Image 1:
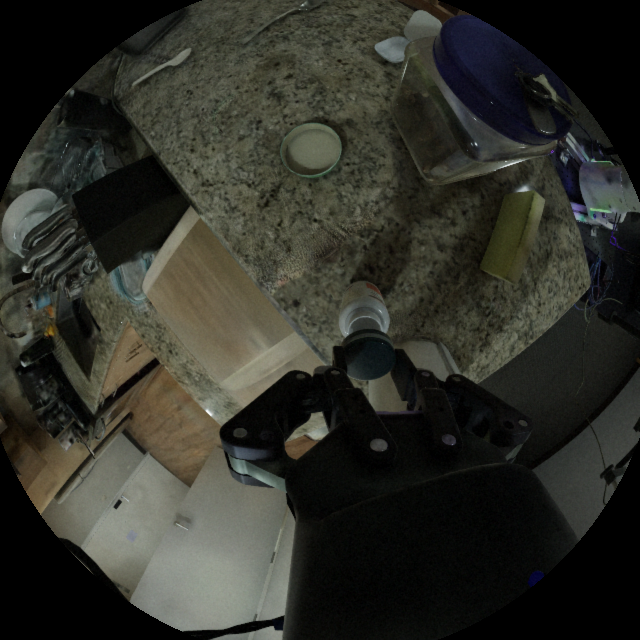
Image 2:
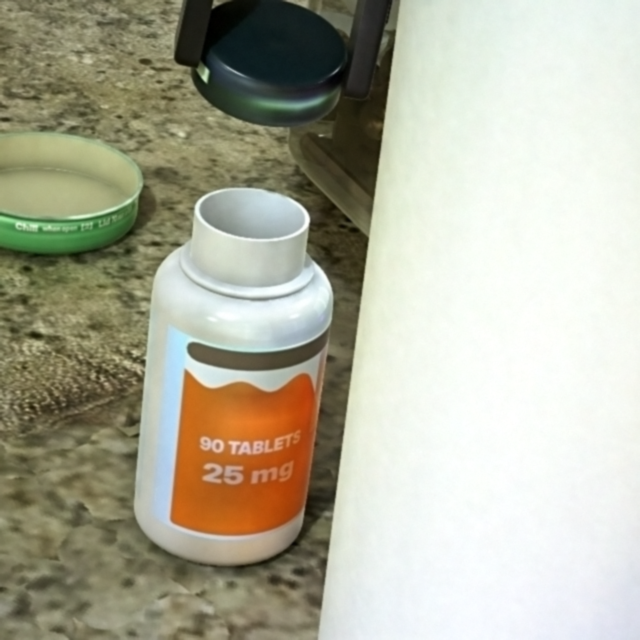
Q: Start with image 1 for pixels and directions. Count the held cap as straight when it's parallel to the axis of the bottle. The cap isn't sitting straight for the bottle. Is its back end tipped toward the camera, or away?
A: Away
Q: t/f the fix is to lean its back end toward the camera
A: true
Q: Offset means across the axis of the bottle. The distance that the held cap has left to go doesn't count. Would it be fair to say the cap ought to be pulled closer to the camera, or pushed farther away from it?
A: pushed
